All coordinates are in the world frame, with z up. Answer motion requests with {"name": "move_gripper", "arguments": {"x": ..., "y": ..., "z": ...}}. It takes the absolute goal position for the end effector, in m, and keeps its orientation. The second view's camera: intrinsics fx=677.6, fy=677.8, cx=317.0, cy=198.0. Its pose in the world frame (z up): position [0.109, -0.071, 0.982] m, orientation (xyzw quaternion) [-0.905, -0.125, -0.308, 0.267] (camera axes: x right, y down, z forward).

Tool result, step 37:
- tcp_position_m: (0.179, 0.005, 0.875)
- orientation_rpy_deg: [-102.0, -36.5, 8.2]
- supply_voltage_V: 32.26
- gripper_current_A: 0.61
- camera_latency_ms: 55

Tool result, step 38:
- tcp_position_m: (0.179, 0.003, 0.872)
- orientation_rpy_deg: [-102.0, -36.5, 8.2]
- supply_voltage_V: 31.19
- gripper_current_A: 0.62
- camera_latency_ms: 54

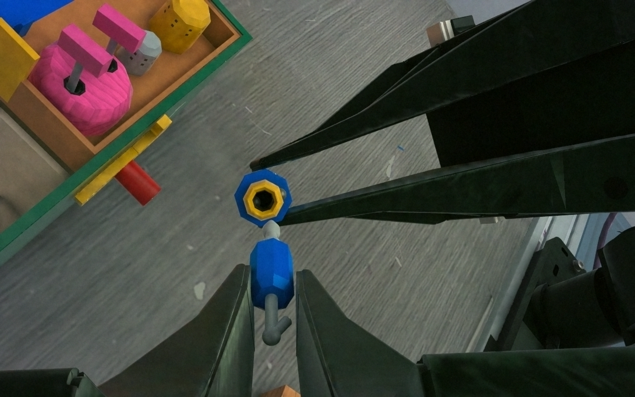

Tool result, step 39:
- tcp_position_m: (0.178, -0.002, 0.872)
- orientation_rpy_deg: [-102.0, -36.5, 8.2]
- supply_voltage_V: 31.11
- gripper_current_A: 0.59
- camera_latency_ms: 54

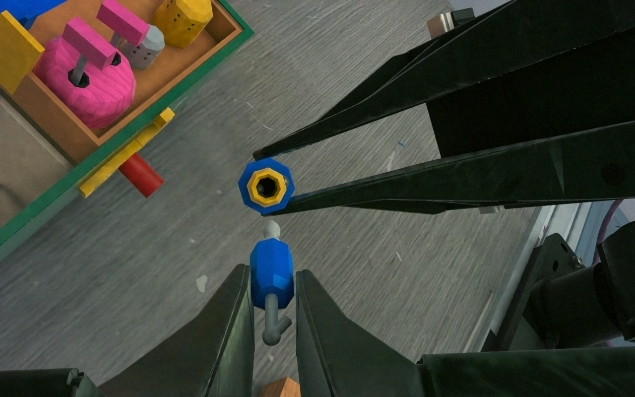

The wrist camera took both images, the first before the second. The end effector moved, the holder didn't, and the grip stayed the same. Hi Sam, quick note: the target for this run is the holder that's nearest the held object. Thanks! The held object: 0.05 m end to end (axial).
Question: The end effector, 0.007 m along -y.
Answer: {"name": "move_gripper", "arguments": {"x": 0.178, "y": -0.009, "z": 0.872}}

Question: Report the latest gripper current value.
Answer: 0.59 A
